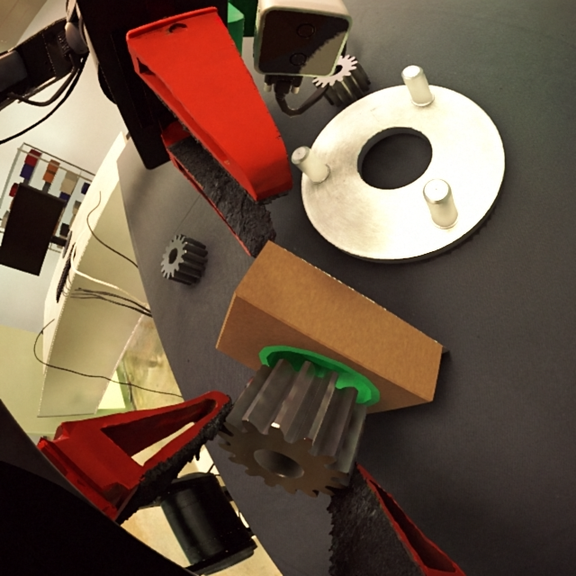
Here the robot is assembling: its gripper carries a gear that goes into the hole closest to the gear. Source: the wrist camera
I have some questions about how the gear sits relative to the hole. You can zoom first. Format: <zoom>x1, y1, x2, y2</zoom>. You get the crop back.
<zoom>190, 280, 440, 530</zoom>
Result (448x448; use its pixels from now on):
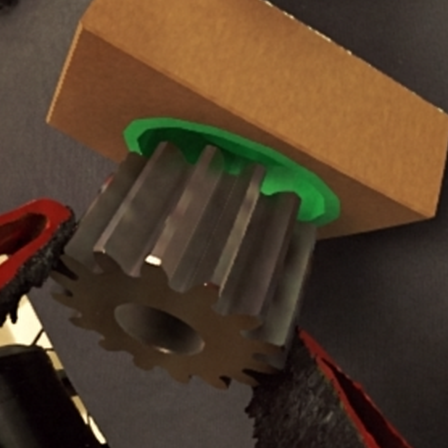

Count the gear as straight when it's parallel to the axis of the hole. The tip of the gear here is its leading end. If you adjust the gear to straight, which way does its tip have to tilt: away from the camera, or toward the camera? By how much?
Toward the camera, 24 degrees

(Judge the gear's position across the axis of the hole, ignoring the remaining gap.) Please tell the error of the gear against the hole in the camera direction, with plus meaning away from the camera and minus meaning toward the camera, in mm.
-10.1 mm

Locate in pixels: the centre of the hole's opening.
(228, 180)

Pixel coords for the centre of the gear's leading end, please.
(208, 224)

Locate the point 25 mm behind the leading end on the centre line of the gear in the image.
(158, 330)

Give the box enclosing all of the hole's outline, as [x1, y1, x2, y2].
[138, 127, 324, 221]

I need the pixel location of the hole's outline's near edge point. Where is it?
(243, 144)

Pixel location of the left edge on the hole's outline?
(137, 142)

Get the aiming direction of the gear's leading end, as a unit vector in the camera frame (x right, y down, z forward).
[0.37, -0.45, 0.82]

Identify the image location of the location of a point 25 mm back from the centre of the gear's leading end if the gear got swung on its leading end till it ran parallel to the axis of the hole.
(155, 341)

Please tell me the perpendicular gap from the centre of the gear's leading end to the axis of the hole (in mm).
10.1 mm
